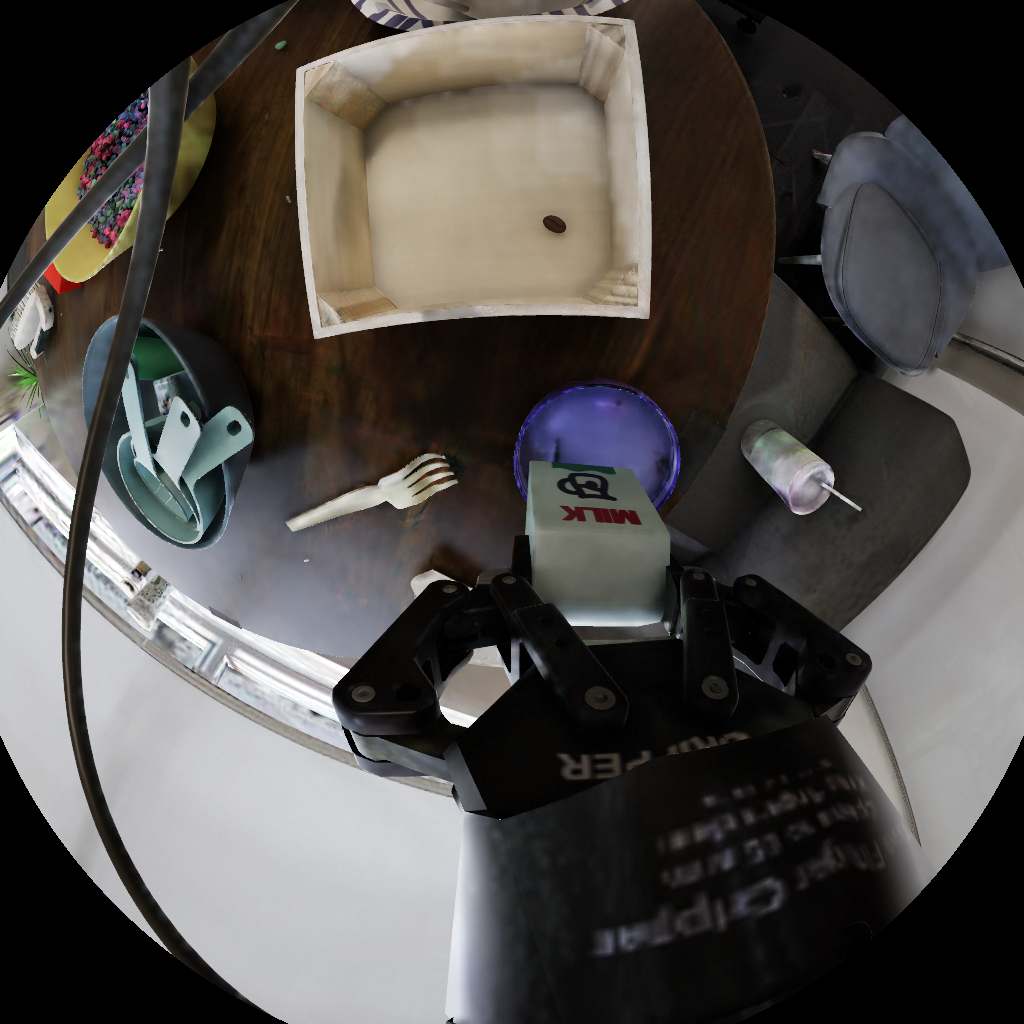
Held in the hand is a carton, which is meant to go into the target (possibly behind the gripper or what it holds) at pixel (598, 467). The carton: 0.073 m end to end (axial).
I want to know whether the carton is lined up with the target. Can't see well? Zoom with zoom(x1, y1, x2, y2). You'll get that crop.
zoom(310, 320, 750, 760)
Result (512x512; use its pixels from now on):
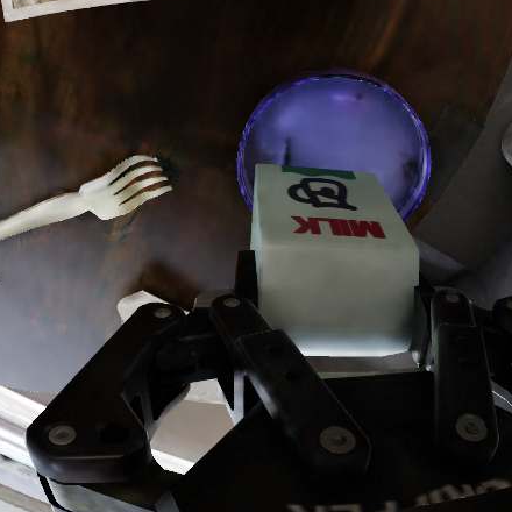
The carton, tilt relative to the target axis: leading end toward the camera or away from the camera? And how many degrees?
away, 1.2 degrees
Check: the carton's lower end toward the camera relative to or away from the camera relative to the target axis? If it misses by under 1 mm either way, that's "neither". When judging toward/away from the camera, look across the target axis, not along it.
away
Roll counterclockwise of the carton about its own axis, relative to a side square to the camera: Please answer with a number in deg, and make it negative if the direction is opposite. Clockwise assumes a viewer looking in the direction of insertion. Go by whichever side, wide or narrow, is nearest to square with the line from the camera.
-18.8
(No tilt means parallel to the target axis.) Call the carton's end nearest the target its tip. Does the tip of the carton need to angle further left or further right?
Further right
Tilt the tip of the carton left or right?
Right
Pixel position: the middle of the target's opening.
(336, 171)
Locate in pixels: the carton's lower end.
(310, 218)
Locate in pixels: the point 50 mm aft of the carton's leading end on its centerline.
(325, 295)
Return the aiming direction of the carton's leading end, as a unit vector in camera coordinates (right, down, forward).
[0.03, -0.54, 0.84]
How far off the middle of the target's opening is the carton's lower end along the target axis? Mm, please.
26.0 mm
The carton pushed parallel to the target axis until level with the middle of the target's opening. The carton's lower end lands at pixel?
(307, 189)
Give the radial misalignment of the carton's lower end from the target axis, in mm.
16.6 mm
